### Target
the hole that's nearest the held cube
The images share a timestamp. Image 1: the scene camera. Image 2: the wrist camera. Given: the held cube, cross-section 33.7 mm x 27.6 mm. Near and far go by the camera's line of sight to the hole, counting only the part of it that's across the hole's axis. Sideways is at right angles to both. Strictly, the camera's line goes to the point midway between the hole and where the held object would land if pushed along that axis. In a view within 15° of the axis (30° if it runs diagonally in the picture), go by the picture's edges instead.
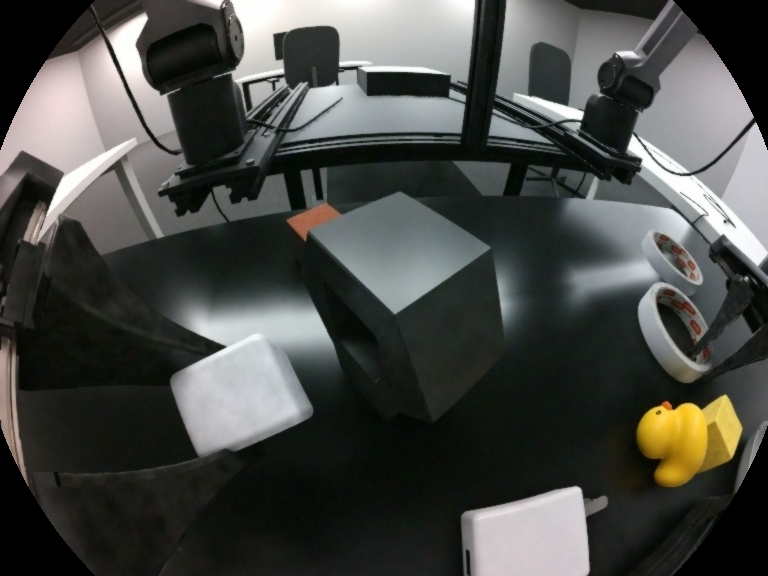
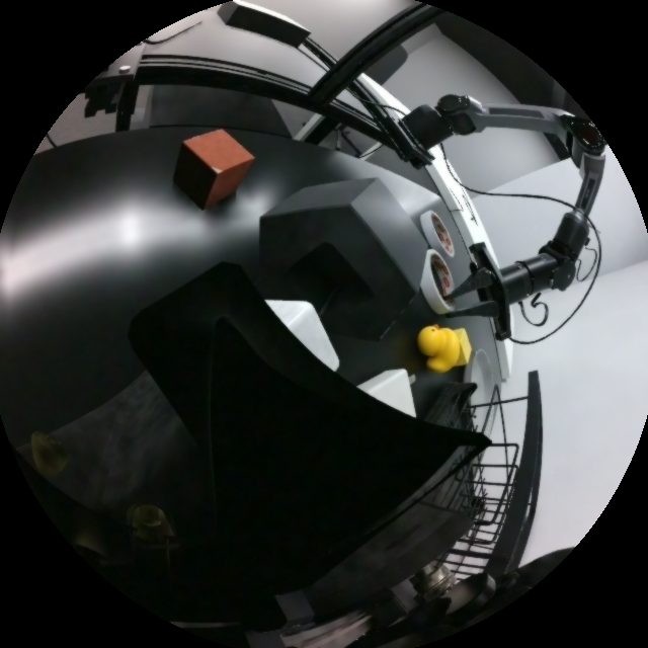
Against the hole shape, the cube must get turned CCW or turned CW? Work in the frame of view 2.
CCW
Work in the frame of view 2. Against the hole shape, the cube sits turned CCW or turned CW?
CW
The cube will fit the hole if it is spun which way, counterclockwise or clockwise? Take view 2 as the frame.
counterclockwise
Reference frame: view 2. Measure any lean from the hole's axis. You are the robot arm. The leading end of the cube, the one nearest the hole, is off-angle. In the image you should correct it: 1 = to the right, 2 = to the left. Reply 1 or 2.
2
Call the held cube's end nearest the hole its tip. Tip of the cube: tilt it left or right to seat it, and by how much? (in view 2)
Left by 9.4°
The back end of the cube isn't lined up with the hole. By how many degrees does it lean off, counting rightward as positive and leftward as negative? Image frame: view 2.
-9.4°
